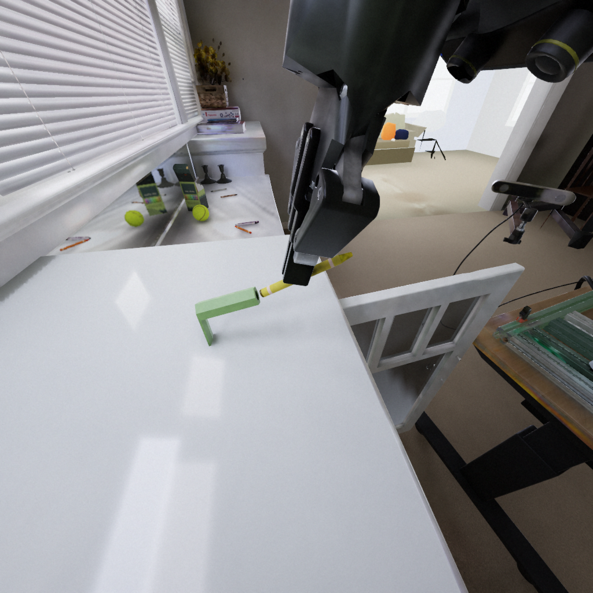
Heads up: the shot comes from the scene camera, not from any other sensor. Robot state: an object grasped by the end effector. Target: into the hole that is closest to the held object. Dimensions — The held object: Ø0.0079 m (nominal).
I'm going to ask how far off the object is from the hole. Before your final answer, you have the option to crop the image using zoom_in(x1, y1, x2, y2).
zoom_in(220, 240, 320, 340)
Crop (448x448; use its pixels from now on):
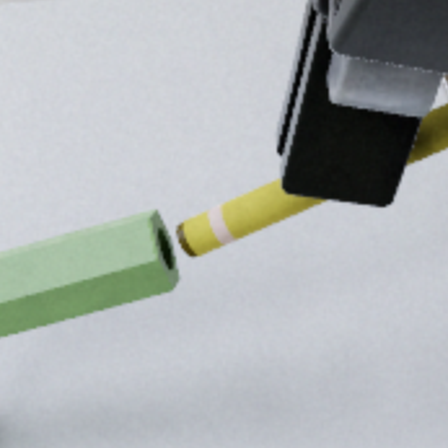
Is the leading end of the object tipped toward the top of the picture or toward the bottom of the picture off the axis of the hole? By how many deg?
Down, 8 degrees
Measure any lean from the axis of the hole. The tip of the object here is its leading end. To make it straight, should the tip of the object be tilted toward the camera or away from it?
The tip should be tilted 10° toward the camera.
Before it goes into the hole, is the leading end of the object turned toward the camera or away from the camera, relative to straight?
away
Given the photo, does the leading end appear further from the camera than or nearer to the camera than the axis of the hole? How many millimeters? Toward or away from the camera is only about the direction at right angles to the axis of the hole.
Hard to tell from this view: probably between 6.0 mm nearer and 5.0 mm further. A closer look or another angle would help.
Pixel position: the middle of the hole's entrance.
(165, 249)
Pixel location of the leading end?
(185, 241)
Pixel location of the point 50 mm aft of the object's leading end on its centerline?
(412, 141)
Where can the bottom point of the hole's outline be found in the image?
(171, 270)
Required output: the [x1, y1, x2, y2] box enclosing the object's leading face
[175, 224, 194, 258]
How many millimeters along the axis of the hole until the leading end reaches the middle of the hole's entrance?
4.2 mm
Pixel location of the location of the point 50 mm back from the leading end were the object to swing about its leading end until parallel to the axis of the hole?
(426, 175)
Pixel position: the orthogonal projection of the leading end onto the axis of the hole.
(185, 243)
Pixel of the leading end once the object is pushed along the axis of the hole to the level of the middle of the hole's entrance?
(165, 247)
